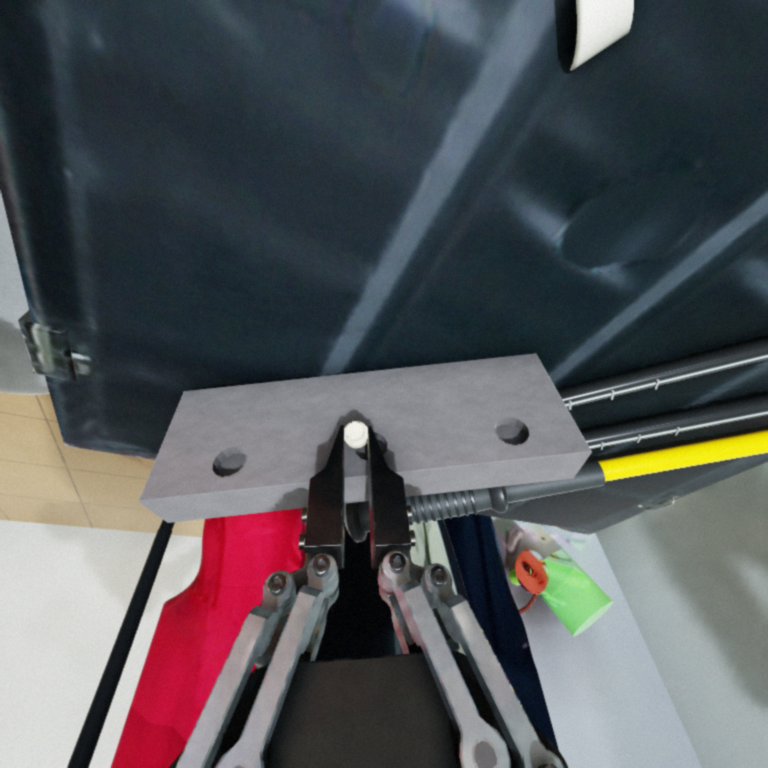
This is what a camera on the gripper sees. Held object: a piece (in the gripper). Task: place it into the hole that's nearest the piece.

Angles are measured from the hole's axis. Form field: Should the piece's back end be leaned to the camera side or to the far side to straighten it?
The back end should be leaned 19° to the far side.
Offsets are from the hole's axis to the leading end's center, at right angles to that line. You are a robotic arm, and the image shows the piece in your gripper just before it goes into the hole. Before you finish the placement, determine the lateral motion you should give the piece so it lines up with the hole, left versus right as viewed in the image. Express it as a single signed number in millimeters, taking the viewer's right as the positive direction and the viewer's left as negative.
+6 mm
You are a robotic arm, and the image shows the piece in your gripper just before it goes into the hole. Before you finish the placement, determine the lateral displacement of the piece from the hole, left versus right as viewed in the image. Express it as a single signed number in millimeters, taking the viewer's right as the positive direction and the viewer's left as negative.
-6 mm
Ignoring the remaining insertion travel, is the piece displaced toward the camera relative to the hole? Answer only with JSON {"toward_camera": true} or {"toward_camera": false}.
{"toward_camera": false}
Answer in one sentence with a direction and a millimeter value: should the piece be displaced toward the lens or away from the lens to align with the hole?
It should be displaced 4 mm toward the lens.
